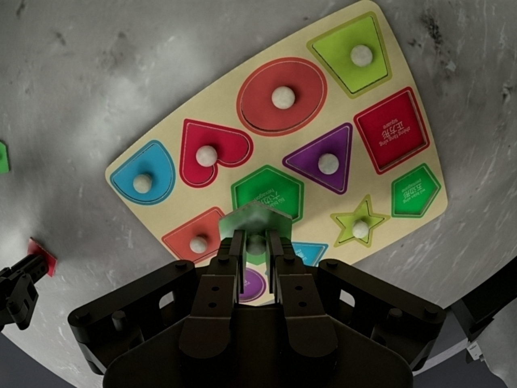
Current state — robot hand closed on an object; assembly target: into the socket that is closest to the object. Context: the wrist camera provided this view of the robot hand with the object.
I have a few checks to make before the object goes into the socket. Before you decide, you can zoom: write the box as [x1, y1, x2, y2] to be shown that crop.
[170, 110, 350, 290]
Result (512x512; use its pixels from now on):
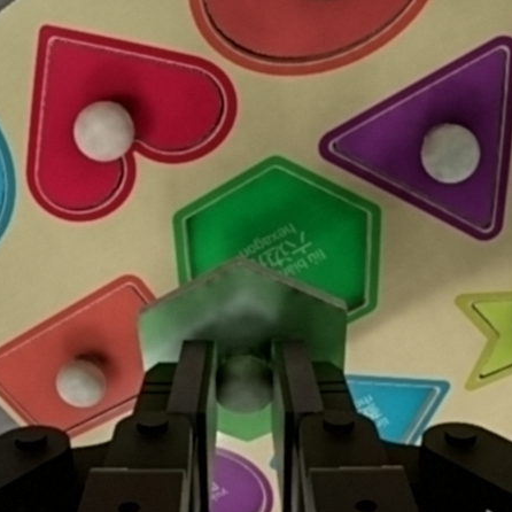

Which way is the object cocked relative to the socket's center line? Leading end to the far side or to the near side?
Near side

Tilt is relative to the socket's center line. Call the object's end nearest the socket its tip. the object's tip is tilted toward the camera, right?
yes

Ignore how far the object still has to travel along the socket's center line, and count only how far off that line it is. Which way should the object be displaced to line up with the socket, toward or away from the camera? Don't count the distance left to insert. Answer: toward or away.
toward

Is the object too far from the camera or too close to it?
Too far from the camera, by 5.8 mm.

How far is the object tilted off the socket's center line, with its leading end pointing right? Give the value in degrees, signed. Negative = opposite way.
-1.1
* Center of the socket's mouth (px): (278,263)
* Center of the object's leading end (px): (243,352)
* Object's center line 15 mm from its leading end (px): (244,399)
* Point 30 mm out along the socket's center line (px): (282,332)
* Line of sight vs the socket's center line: 29.4°
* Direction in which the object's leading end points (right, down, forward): [-0.02, -0.51, 0.86]

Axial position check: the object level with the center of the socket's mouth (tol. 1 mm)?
No
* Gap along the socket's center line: 29.1 mm
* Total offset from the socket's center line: 10.2 mm
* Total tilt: 3.5°
